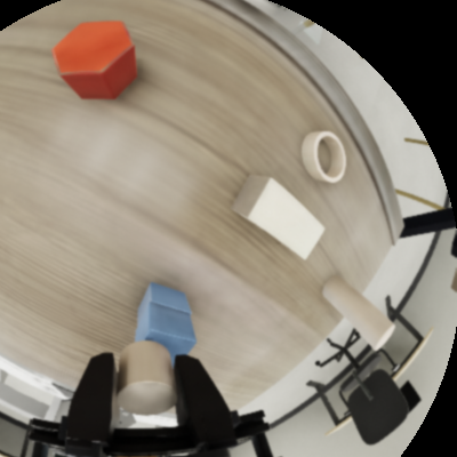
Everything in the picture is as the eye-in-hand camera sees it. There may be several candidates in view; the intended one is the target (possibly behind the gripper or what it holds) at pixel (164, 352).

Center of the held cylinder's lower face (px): [145, 359]
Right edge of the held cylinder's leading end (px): [170, 357]
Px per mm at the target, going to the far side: 1.1
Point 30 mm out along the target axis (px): [168, 397]
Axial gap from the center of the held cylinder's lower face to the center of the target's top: 4.6 mm
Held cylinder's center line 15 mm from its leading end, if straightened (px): [145, 381]
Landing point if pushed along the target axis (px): [145, 353]
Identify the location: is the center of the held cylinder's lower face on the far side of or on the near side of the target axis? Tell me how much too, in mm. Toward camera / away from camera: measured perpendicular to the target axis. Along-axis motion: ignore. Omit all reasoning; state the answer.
Near side, 0.6 mm
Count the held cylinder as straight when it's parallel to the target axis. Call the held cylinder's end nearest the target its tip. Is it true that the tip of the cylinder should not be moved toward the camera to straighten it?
No
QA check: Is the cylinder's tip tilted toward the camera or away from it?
The tip is tilted 8° away from the camera.
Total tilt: 8°
